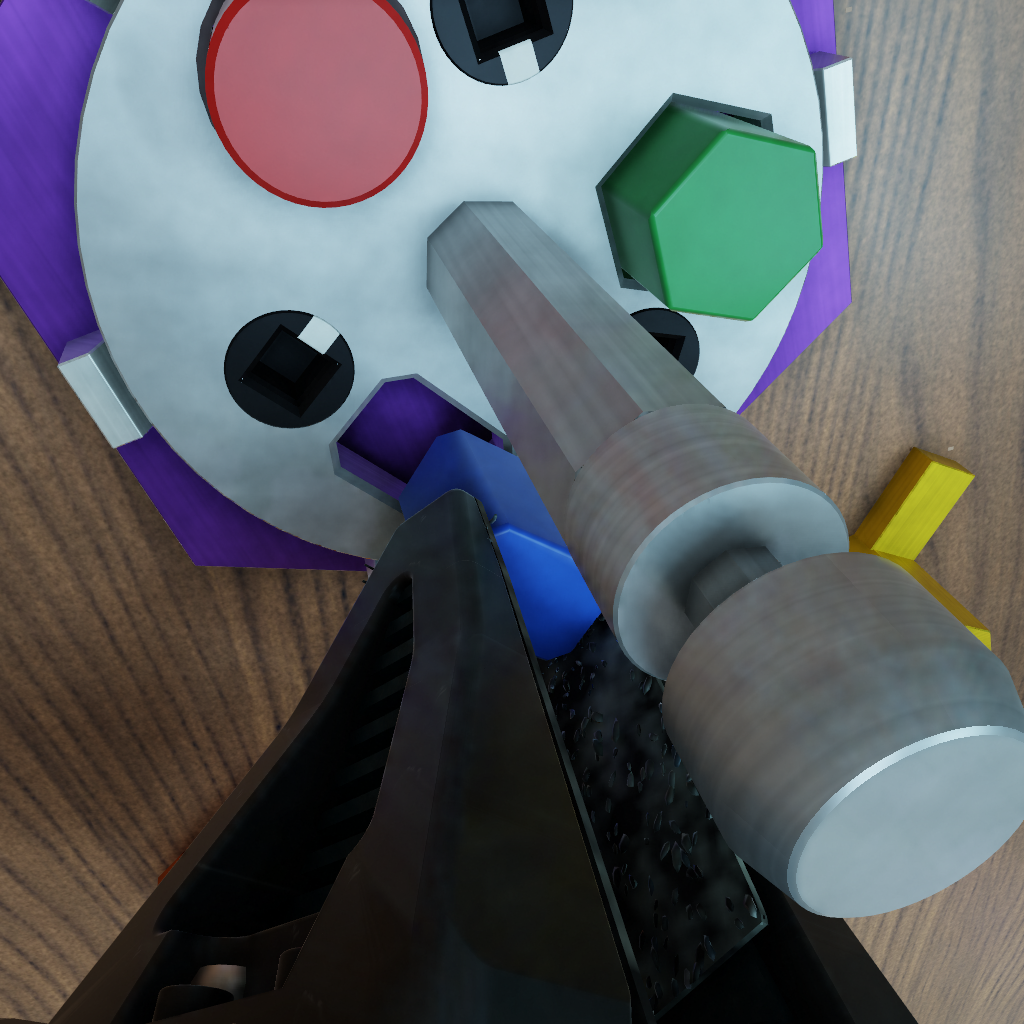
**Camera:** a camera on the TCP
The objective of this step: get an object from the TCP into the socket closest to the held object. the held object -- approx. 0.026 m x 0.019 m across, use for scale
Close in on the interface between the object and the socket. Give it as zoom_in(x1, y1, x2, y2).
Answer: zoom_in(190, 210, 710, 730)
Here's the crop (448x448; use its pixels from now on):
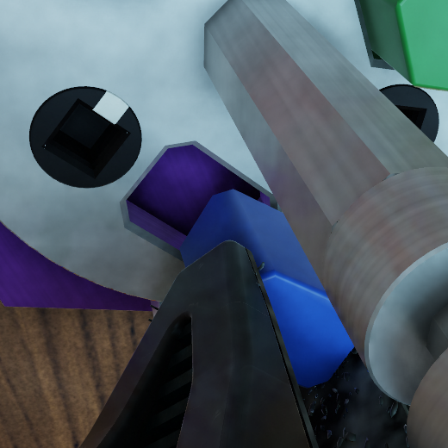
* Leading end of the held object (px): (248, 243)
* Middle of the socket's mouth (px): (202, 212)
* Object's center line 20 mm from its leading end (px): (274, 297)
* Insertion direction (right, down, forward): [-0.25, -0.53, 0.81]
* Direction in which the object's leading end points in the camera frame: [-0.27, -0.51, 0.82]
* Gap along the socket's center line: 3.1 mm
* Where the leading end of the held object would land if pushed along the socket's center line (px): (245, 236)
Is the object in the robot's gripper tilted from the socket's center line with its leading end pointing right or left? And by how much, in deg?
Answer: 1° left
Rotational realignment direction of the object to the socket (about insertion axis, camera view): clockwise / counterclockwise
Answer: clockwise
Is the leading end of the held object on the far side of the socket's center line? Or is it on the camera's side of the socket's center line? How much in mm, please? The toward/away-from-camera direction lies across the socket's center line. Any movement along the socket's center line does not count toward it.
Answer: 9.2 mm to the far side
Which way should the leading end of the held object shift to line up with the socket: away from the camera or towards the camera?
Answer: Towards
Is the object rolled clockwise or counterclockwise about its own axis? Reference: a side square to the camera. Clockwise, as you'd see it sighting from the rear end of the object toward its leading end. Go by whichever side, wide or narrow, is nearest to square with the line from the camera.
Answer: Counterclockwise
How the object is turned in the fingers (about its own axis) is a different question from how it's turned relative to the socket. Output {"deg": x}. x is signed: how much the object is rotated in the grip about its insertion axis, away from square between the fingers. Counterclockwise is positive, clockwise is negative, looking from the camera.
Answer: {"deg": 8}
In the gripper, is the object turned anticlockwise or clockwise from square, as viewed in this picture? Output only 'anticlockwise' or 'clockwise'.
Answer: anticlockwise
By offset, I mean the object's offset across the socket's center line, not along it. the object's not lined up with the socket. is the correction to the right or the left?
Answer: to the left
